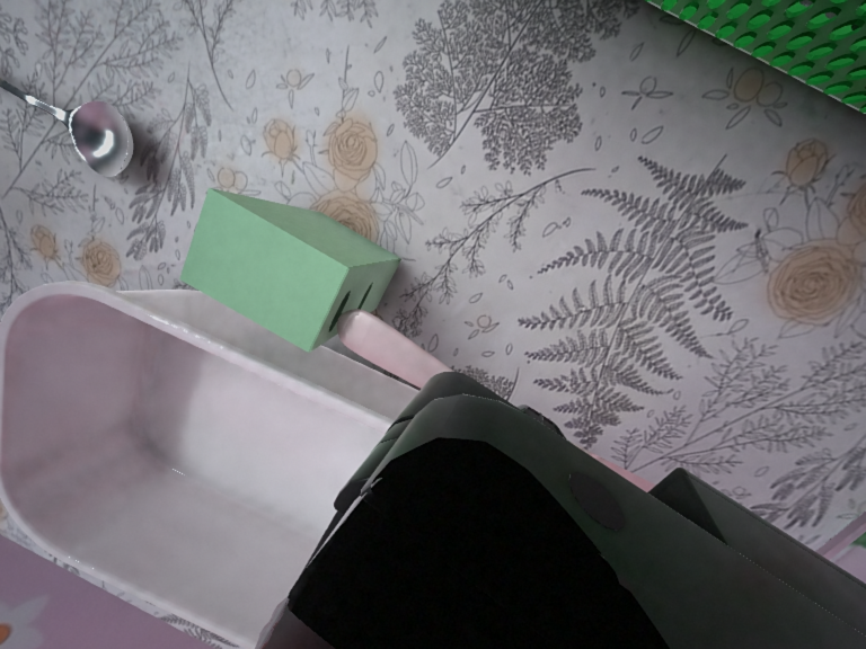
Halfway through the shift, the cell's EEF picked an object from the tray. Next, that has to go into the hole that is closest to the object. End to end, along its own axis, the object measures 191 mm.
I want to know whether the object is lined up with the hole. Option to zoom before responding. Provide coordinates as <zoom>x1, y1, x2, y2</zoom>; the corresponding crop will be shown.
<zoom>310, 260, 460, 410</zoom>
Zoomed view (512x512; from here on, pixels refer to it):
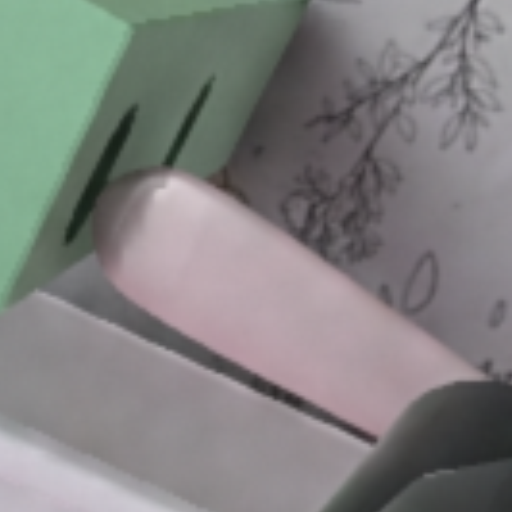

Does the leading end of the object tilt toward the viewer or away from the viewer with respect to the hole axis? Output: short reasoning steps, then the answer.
If it were straight, the object would be seen about 76° from end-on
It's seen about 73° from end-on
Its tail end leans 76 - 73 = 3° toward the viewer, so its leading end points away from the viewer
Answer: Away
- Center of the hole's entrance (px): [100, 176]
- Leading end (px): [97, 199]
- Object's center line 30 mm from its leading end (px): [337, 342]
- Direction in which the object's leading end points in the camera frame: [-0.86, -0.51, 0.04]
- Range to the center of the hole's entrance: 12.4 cm
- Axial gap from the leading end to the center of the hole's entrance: 1.1 mm
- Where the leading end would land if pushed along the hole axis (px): [88, 194]
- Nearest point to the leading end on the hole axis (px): [109, 181]
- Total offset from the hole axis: 2.3 mm
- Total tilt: 3°
